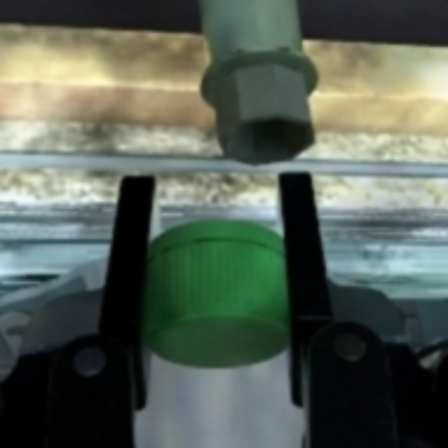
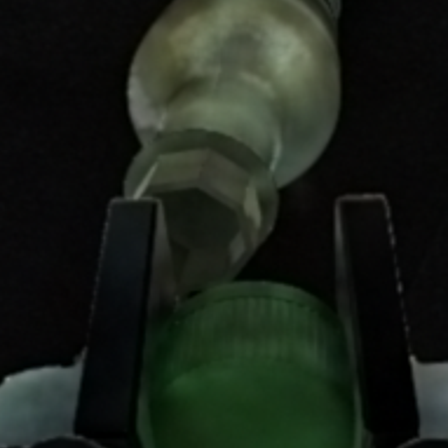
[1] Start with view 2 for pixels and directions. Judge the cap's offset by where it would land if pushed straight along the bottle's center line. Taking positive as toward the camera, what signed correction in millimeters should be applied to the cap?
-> +2 mm

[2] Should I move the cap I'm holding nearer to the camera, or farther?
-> I should move it nearer.

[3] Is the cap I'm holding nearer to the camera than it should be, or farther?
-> It's farther than it should be.

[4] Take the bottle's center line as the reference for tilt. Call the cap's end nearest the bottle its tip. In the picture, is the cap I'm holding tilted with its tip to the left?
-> Yes

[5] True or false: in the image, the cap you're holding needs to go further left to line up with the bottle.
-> True
